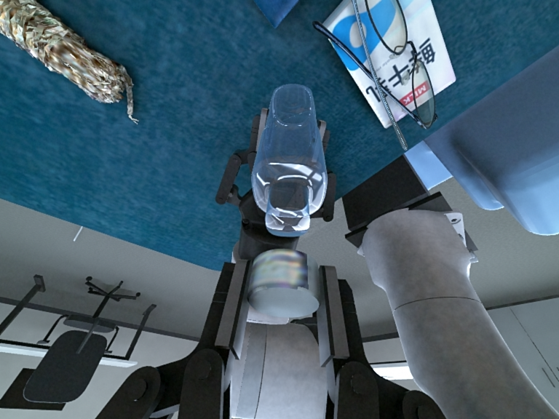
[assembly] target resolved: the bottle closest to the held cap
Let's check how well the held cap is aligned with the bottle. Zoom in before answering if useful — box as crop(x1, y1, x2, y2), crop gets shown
crop(220, 170, 380, 330)
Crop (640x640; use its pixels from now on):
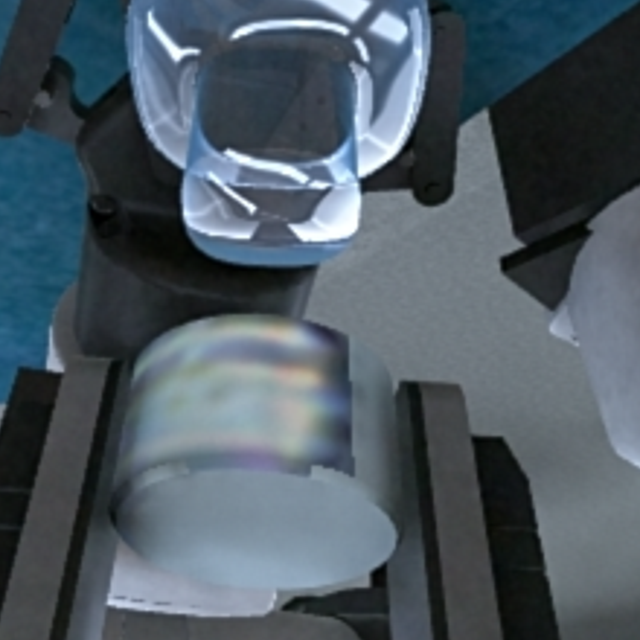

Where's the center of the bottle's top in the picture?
(270, 213)

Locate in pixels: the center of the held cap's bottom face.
(262, 392)

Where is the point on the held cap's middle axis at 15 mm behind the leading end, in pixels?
(257, 509)

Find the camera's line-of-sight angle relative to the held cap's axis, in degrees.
60°

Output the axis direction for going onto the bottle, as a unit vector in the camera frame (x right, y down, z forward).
[0.06, -0.73, 0.68]

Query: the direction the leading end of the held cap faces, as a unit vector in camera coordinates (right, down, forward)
[0.06, -0.69, 0.72]

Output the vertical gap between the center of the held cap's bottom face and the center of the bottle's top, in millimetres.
24 mm

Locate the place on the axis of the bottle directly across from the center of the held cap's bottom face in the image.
(263, 366)

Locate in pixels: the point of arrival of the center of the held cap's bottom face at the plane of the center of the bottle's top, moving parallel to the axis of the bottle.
(268, 242)

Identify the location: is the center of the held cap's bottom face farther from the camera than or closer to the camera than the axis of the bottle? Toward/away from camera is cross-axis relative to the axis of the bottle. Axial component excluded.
farther

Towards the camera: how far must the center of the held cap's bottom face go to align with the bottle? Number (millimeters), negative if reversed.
+7

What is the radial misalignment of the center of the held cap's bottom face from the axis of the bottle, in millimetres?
7 mm
